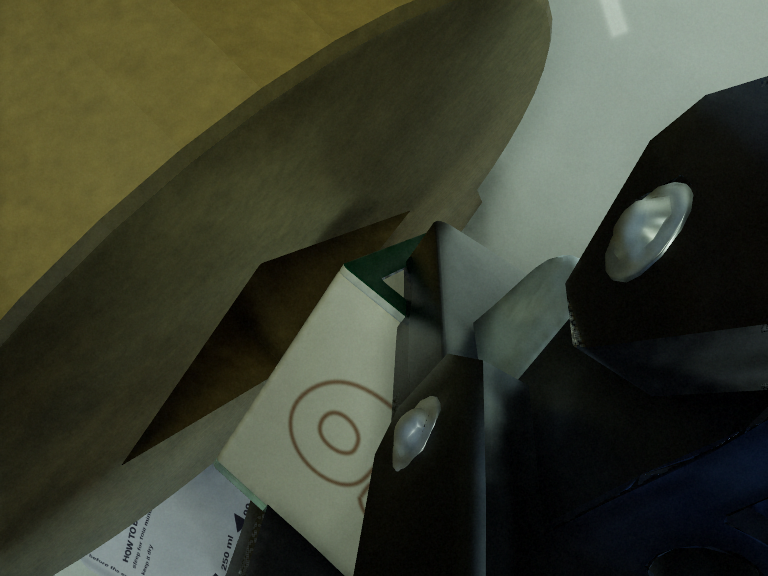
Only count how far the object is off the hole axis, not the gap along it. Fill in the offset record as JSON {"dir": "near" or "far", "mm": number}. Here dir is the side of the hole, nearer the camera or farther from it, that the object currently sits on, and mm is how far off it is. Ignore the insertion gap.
{"dir": "far", "mm": 2.9}

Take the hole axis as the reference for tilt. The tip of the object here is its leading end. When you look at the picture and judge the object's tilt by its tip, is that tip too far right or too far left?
The tip is too far left.

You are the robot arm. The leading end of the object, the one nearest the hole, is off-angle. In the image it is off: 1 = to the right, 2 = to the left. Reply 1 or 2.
2

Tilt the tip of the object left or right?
Right

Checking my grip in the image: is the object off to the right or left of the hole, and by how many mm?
Right, 4.1 mm

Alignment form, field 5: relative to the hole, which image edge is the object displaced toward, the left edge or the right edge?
Right edge
